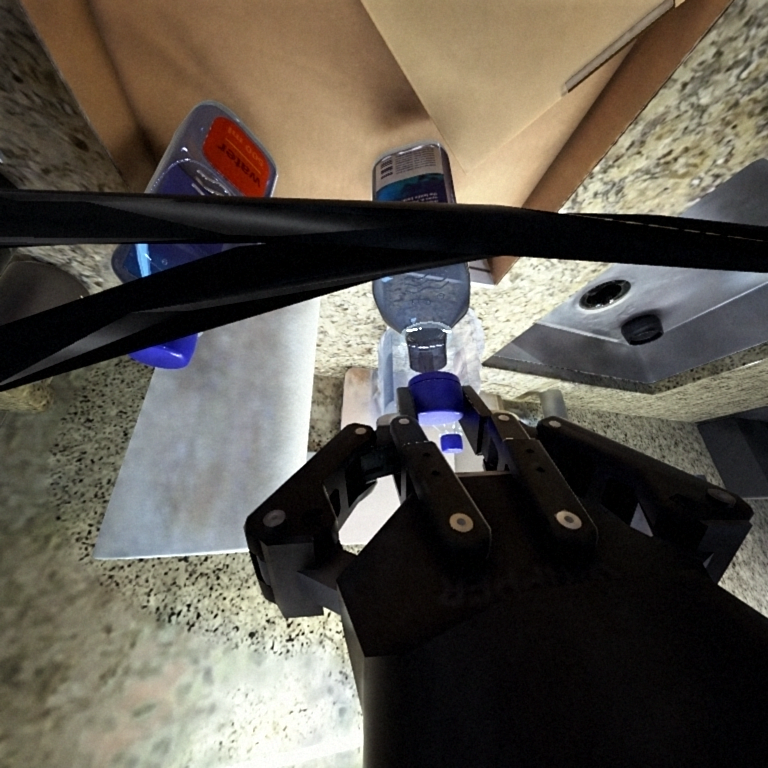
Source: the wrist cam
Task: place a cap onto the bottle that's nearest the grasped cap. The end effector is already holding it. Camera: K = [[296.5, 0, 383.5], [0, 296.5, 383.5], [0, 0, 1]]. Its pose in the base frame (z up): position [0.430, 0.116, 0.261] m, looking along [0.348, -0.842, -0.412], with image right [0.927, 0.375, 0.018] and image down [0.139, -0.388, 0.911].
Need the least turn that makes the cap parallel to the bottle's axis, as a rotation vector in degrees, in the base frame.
[-1, 0, 0]
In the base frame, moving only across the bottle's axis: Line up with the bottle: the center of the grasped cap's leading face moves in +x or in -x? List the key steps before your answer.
Move right ≈ -1.9 mm, along [0.84, 0.54, 0.00]
Move away from the camera ≈ 4.9 mm, along [0.54, -0.84, 0.00]
x: -1.9 × 0.84 + 4.9 × 0.54 = 1.1 mm
Final answer: +x
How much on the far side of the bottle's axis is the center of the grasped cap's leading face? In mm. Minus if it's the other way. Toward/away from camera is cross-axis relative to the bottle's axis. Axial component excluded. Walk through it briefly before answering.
Leading end at (433, 381), bottle at (428, 364)
Gap along the axis ≈ 13.7 mm
Pushed straight on, it lands at (431, 360)
Its miss has a component of 3.9 px toward the camera
Scale that way ≈ 0.79 px/mm
Offset = 3.9 / 0.79 = 4.9 mm
Final answer: -4.9
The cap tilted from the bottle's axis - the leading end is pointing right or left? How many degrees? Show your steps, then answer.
Leading end at (433, 381)
20 mm back along its center line: (436, 415)
If it were straight, that would be at (436, 415)
The difference has a component of 0.0 px left
At about 1.89 px/mm, that's 0.0 / 1.89 = 0.0 mm
Its tail end leans asin(0.0 / 20) = 0° that way
Final answer: 0°
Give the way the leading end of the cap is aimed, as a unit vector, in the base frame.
[-0.01, 0.02, -1.00]
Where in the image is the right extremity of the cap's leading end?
(459, 379)
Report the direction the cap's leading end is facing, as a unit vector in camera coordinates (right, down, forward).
[-0.02, -0.92, 0.40]
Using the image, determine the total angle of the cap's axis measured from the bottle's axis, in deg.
1°
